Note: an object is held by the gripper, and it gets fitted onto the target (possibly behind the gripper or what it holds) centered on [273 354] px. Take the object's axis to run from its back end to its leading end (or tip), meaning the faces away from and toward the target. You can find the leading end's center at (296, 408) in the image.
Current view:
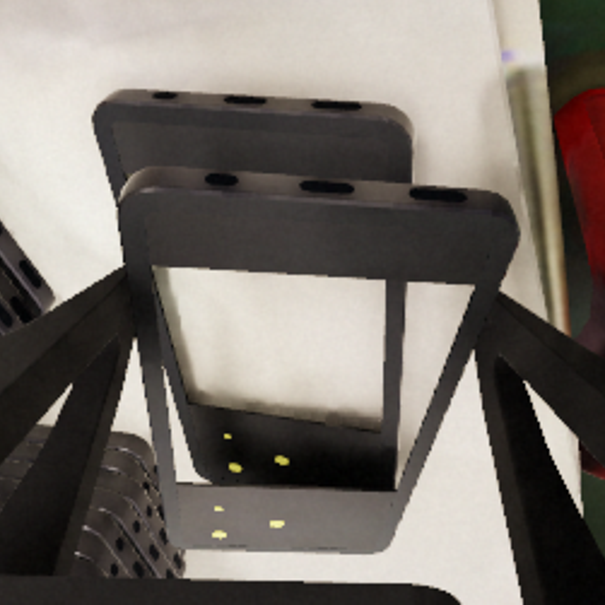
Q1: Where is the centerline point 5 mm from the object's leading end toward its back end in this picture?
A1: (295, 426)
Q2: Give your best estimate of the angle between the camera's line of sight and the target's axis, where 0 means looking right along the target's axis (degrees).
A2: 54
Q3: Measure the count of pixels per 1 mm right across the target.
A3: 3.4
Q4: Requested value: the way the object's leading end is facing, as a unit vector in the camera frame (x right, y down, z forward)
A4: [-0.01, -0.62, 0.78]
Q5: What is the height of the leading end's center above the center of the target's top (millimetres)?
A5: 15.6
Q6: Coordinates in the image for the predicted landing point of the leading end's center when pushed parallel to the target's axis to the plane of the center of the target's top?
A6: (308, 361)
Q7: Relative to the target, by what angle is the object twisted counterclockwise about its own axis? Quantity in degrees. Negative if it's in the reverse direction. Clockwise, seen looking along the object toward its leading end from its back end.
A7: -8
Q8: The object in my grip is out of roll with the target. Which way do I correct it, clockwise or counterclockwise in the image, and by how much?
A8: Counterclockwise, by 8°.
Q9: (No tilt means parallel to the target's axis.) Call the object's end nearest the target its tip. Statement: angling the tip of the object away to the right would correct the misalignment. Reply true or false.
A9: true
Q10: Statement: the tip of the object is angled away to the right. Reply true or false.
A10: false
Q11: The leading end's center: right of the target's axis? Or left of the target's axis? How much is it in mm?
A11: 10.6 mm right
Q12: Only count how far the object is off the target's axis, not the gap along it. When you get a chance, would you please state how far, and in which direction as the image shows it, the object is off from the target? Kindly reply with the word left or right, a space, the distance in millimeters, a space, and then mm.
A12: right 10.6 mm
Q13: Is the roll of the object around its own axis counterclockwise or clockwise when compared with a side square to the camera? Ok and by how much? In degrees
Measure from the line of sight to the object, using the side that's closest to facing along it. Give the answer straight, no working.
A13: 3° clockwise
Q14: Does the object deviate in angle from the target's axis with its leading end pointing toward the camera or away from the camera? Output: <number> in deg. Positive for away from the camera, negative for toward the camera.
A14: -1
